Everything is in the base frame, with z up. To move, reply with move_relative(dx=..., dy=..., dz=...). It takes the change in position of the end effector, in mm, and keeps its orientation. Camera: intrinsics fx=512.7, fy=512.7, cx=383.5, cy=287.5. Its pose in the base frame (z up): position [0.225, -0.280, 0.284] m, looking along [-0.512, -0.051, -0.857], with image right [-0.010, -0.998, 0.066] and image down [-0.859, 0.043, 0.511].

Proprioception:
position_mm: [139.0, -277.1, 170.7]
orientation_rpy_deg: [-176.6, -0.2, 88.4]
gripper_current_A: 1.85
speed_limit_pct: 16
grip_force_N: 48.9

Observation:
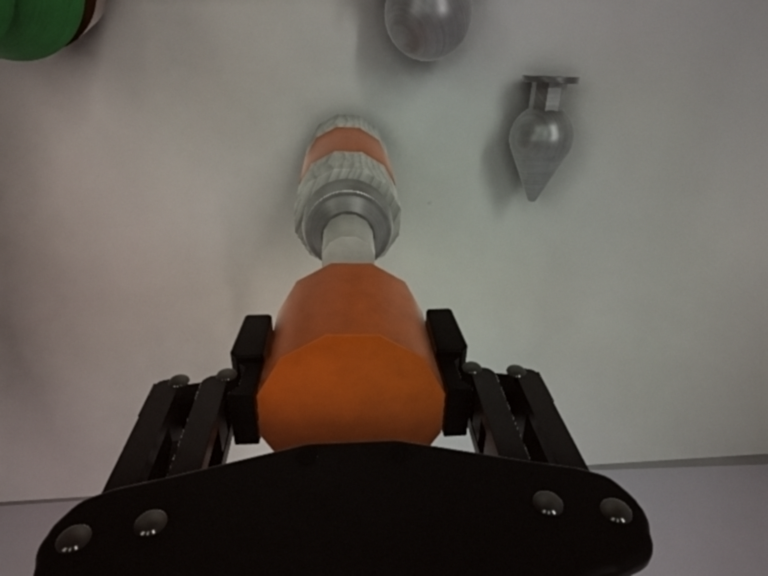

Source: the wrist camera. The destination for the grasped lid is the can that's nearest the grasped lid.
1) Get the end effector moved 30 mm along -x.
move_relative(dx=-30.0, dy=0.0, dz=0.0)
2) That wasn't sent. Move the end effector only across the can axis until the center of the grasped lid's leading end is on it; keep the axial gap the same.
move_relative(dx=6.7, dy=0.2, dz=0.0)
